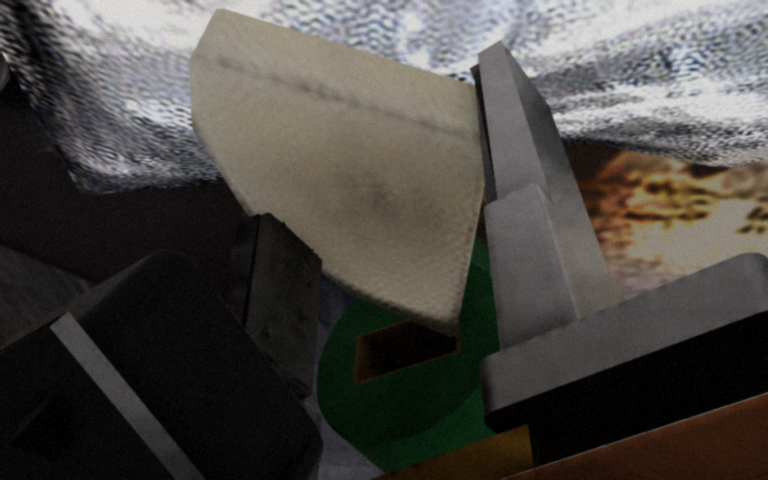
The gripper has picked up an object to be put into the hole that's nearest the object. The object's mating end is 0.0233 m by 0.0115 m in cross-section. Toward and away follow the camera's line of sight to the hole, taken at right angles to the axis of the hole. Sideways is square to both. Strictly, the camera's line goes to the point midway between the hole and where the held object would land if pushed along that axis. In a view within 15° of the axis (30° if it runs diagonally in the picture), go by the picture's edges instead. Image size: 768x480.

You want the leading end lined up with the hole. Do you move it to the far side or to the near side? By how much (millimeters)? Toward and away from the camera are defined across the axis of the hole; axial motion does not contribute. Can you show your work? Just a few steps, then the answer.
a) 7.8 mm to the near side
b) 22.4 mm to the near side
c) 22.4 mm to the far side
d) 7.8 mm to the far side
Leading end at x=456, y=313, hole at x=405, y=343
Gap along the axis ≈ 4.0 mm
Pushed straight in, it lands at x=465, y=324
Its miss has a component of 25.5 px to the near side
Scale that way ≈ 3.27 px/mm
Offset = 25.5 / 3.27 = 7.8 mm
Final answer: d
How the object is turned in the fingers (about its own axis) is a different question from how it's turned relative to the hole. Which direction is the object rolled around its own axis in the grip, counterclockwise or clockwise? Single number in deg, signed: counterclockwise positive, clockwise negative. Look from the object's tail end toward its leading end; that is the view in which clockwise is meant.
-11
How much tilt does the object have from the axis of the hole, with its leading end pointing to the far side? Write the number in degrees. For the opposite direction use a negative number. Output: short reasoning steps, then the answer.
If it were straight, the object would be seen about 46° from end-on
It's seen about 46° from end-on
Its tail end leans 46 - 46 = 0°
Final answer: 0
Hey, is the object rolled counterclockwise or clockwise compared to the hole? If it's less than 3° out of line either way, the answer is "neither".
Clockwise
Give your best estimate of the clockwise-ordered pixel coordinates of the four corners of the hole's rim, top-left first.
x=360, y=337, x=454, y=304, x=455, y=351, x=357, y=382
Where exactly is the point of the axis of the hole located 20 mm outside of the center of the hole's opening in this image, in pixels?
x=355, y=290
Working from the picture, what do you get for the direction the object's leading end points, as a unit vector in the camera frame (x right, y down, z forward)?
[0.52, 0.61, 0.60]
